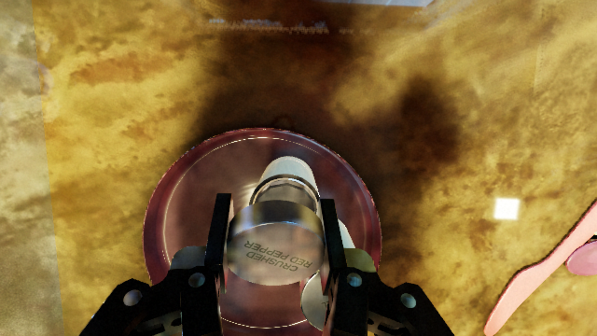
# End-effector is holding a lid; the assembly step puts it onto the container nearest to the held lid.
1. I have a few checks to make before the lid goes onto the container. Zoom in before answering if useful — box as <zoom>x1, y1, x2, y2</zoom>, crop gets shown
<zoom>190, 120, 380, 310</zoom>
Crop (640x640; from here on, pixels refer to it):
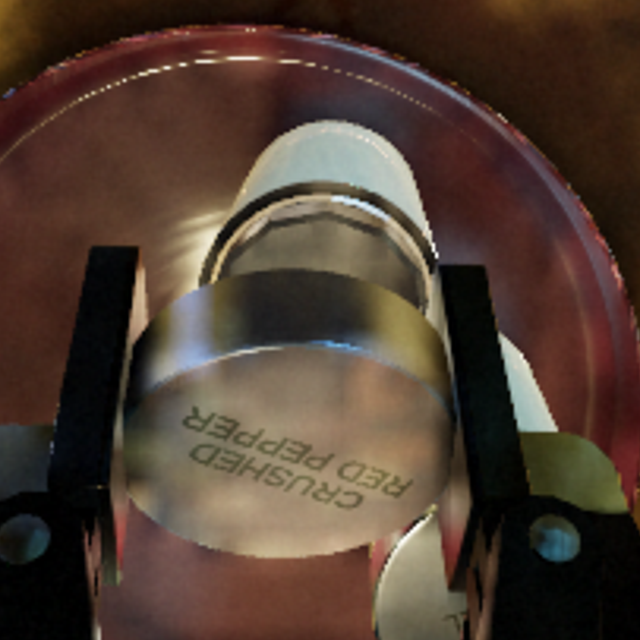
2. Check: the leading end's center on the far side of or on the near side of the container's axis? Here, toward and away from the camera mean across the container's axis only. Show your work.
Leading end at [289, 385], container at [320, 322]
Gap along the axis ≈ 31.4 mm
Pushed straight on, it lands at [301, 311]
Its miss has a component of 8.3 px to the near side
Scale that way ≈ 5.85 px/mm
Offset = 8.3 / 5.85 = 1.4 mm
So: Near side
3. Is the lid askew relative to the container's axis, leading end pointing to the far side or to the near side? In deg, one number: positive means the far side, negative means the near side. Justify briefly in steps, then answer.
Leading end at [289, 385]
10 mm back along its center line: [289, 446]
If it were straight, that would be at [284, 415]
The difference has a component of 34.0 px to the far side
At about 7.47 px/mm, that's 34.0 / 7.47 = 4.6 mm
Its tail end leans asin(4.6 / 10) = 27° that way, so its leading end points to the near side
So: -27
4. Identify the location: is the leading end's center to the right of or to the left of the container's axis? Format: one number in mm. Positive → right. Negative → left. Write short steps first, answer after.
Leading end at [289, 385], container at [320, 322]
Gap along the axis ≈ 31.4 mm
Pushed straight on, it lands at [301, 311]
Its miss has a component of 19.8 px left
Scale that way ≈ 6.1 px/mm
Offset = 19.8 / 6.1 = 3.2 mm
So: -3.2
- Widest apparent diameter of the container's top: 228 px
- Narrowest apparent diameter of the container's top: 216 px
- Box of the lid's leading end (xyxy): [126, 267, 450, 482]
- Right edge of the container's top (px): [433, 336]
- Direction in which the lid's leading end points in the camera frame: [-0.06, -0.61, 0.79]
